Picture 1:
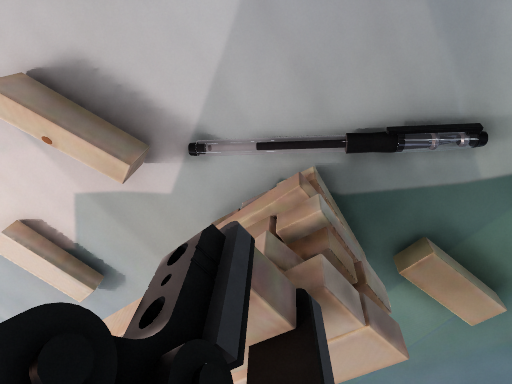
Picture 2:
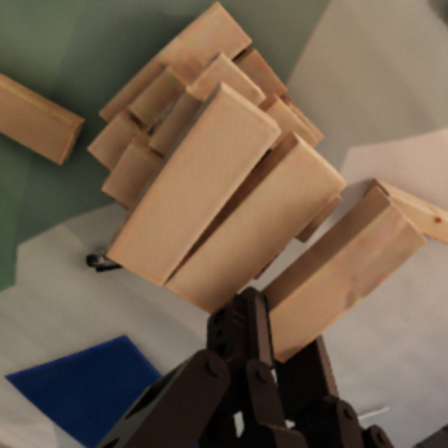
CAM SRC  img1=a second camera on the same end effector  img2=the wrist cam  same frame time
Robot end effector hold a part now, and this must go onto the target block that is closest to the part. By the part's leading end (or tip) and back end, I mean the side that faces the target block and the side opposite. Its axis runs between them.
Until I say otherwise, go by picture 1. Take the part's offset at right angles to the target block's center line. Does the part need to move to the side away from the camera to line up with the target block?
Yes
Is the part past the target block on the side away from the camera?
No
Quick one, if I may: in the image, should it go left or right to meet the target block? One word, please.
right
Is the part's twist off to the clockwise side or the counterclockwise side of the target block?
clockwise
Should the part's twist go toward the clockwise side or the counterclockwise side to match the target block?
counterclockwise
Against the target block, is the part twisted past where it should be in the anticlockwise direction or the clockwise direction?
clockwise
